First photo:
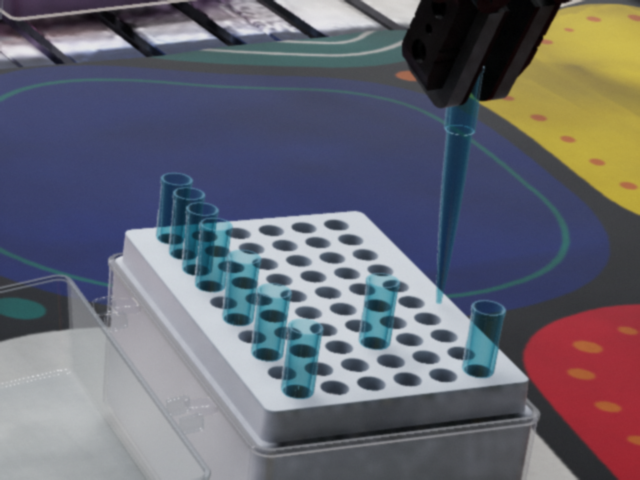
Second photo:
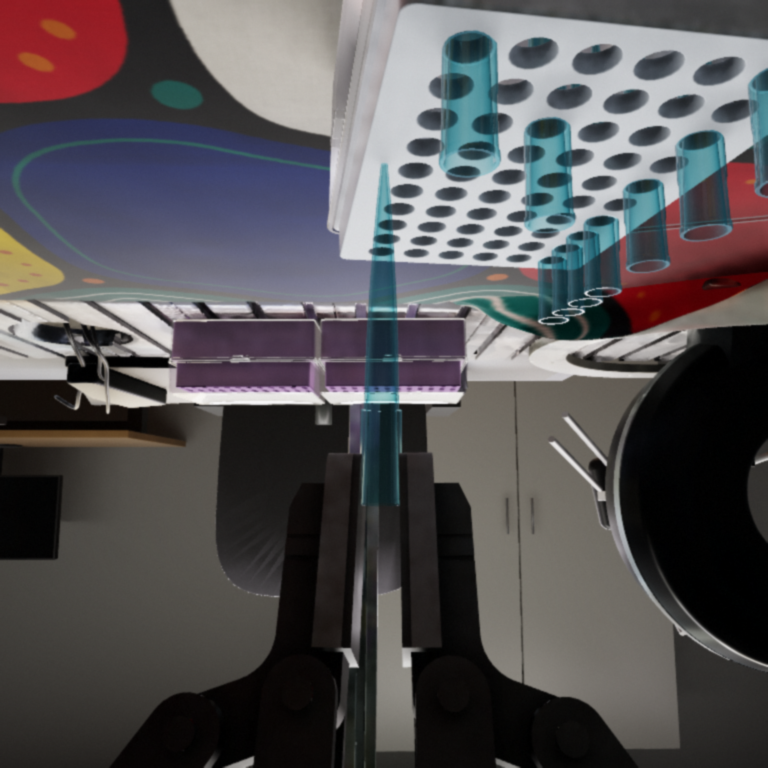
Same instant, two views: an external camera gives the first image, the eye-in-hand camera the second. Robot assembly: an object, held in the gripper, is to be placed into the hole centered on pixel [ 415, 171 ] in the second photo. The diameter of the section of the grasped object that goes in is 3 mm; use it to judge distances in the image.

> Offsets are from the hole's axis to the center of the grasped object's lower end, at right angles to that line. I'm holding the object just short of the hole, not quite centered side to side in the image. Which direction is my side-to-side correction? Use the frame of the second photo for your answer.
Rightward.

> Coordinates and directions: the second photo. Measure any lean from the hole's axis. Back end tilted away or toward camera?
away

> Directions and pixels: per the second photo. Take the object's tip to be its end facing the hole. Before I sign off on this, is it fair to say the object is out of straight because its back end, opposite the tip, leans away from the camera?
Yes

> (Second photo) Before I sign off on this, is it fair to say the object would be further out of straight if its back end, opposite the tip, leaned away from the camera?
Yes

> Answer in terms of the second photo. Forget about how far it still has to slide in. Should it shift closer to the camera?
No

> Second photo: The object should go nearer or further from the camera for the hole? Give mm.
Further, 3.7 mm.
